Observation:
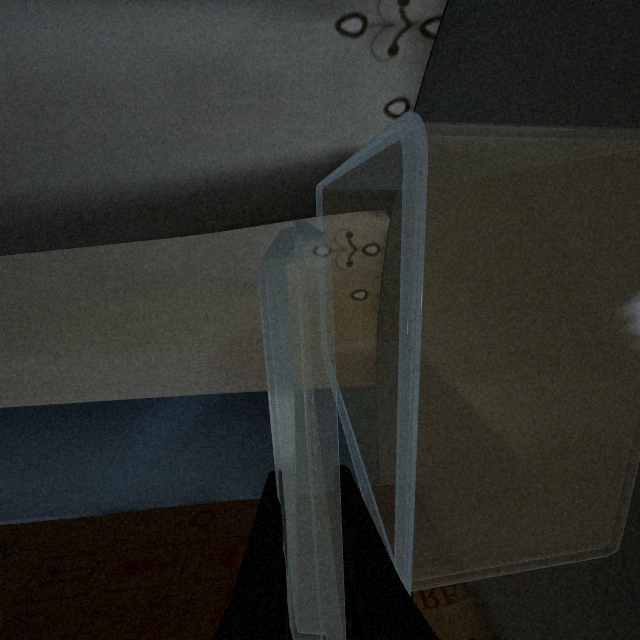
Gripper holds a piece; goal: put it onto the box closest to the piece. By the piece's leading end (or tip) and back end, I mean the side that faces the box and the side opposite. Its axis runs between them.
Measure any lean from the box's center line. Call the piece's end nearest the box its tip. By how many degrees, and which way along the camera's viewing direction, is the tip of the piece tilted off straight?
1.5° toward the camera
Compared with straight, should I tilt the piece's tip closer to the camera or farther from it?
Farther from the camera.
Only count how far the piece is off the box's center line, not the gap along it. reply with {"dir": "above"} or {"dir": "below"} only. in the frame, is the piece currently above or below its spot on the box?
{"dir": "below"}
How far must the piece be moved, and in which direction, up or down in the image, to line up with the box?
19.0 mm up
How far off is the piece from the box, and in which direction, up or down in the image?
19.0 mm down
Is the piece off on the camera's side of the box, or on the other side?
the other side
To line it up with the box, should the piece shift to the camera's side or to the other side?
the camera's side
